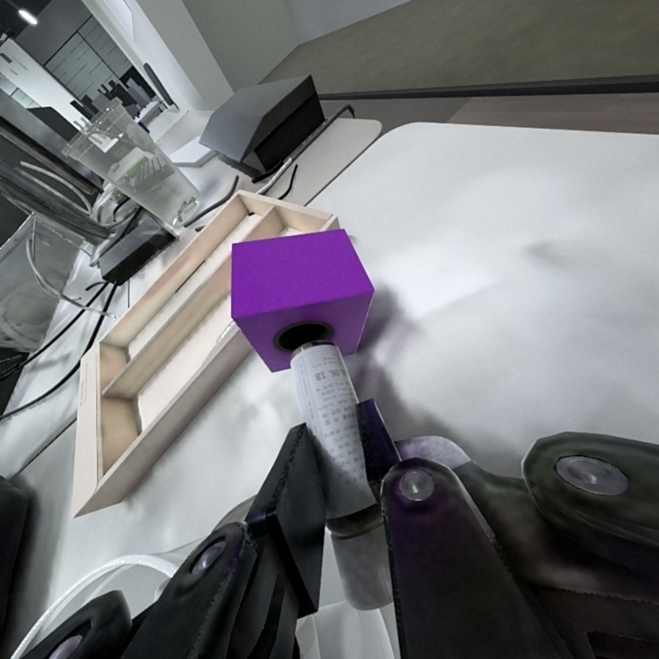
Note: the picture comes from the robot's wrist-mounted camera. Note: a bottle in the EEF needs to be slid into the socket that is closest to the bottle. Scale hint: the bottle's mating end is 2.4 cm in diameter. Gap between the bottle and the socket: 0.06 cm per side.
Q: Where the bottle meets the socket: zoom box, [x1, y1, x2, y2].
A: [160, 190, 540, 570]
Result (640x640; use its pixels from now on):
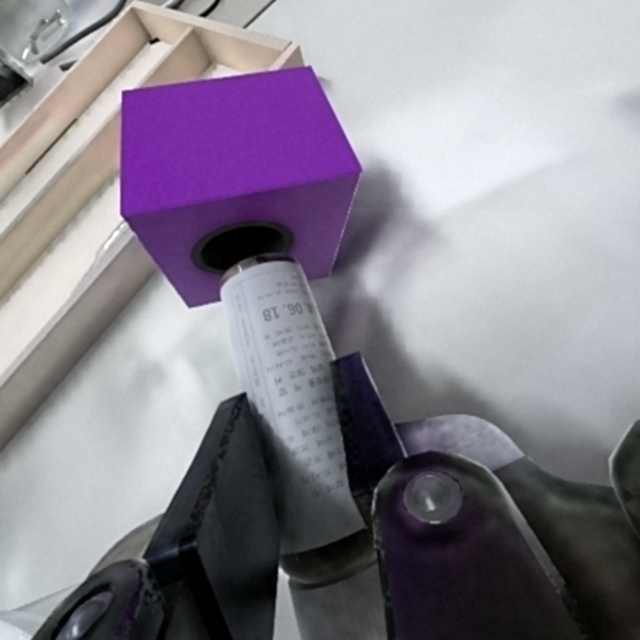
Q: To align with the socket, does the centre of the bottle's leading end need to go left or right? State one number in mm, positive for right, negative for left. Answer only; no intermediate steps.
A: -3
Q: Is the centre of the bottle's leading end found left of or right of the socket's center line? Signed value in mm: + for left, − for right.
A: -3
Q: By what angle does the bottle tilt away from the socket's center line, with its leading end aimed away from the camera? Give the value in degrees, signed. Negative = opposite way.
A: 2
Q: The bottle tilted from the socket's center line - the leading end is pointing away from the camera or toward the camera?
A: Away
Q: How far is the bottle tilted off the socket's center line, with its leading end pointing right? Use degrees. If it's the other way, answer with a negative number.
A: -3
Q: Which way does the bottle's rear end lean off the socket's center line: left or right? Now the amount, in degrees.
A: Right, 3 degrees
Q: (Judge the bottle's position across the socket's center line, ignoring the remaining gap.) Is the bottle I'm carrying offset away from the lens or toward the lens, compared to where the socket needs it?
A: It's offset away from the lens.
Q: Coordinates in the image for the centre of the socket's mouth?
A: [244, 250]
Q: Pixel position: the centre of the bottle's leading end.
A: [259, 273]
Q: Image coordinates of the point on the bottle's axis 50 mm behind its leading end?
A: [318, 478]
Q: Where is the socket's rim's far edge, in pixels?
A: [248, 268]
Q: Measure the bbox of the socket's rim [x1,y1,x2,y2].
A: [200, 225, 285, 270]
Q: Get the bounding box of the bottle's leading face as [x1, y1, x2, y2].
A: [219, 250, 298, 292]
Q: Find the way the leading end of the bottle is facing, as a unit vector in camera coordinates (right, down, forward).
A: [-0.29, -0.80, 0.53]
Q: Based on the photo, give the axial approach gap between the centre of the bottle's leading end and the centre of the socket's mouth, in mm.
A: 8 mm
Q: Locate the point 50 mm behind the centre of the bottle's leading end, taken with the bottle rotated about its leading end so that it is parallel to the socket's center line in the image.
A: [307, 481]
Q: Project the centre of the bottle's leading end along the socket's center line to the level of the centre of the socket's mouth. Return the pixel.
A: [254, 250]
